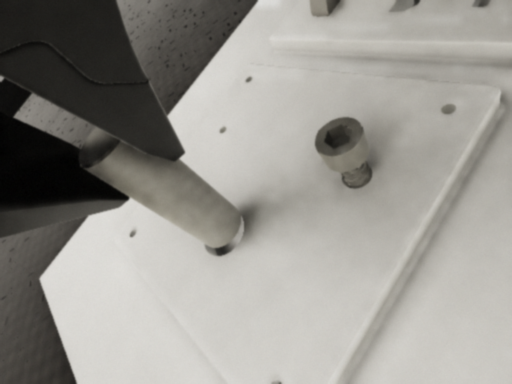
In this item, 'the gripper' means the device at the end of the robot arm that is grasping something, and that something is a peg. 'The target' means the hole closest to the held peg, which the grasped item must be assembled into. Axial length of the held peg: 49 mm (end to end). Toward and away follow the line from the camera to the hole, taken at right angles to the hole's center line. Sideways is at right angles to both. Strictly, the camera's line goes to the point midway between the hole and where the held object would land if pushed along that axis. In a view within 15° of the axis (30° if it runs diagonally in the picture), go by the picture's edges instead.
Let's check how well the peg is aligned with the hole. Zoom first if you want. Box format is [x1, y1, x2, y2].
[60, 80, 280, 300]
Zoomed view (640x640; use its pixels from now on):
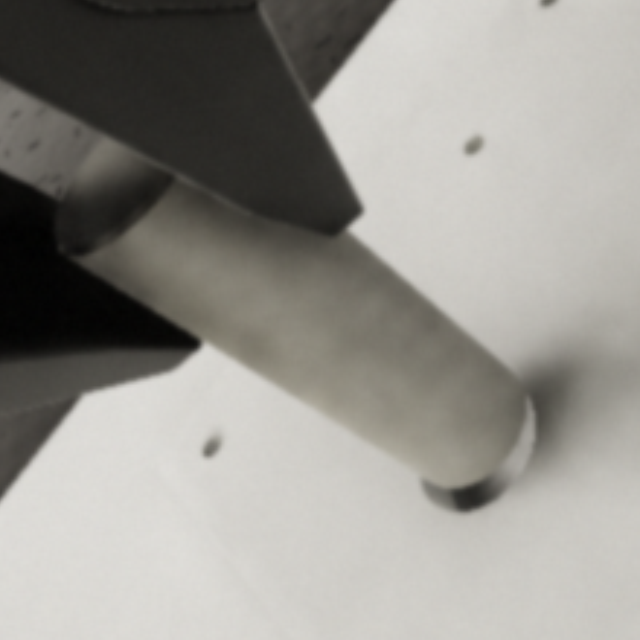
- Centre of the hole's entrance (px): [475, 443]
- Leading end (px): [471, 425]
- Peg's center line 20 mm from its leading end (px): [361, 344]
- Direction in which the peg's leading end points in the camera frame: [0.49, 0.50, 0.72]
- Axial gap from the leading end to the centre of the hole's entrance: 3.9 mm
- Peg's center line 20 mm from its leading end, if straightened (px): [360, 348]
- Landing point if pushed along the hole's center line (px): [490, 438]
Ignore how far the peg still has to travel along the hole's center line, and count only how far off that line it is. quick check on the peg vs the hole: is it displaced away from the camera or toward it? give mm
toward the camera, 1.6 mm
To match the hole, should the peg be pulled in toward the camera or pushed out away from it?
Pushed out
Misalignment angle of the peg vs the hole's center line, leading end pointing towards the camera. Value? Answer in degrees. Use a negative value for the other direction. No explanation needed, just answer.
1
